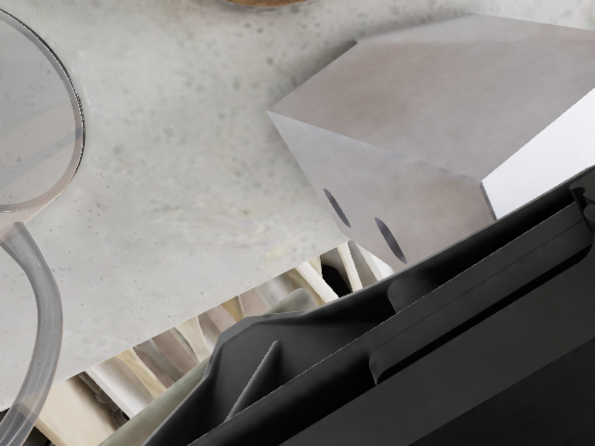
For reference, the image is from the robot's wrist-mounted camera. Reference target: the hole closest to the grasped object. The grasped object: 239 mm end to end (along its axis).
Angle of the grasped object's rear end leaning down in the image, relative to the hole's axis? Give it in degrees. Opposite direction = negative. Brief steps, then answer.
Leading end at (315, 303)
50 mm back along its center line: (191, 399)
If it were straight, that would be at (194, 402)
The difference has a component of 4.6 px up in the image
At about 3.17 px/mm, that's 4.6 / 3.17 = 1.5 mm
Its rear end leans asin(1.5 / 50) = 2° that way, so its leading end points down in the image
Final answer: -2

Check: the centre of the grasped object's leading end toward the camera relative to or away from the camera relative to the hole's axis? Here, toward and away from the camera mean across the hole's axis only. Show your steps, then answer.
Leading end at (315, 303), hole at (390, 241)
Gap along the axis ≈ 35.4 mm
Pushed straight in, it lands at (395, 238)
Its miss has a component of 5.2 px toward the camera
Scale that way ≈ 0.75 px/mm
Offset = 5.2 / 0.75 = 6.9 mm
Final answer: Toward

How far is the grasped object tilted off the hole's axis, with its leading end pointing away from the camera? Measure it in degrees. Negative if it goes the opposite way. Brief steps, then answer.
If it were straight, the grasped object would be seen about 86° from end-on
It's seen about 85° from end-on
Its rear end leans 86 - 85 = 1° toward the camera, so its leading end points away from the camera
Final answer: 1
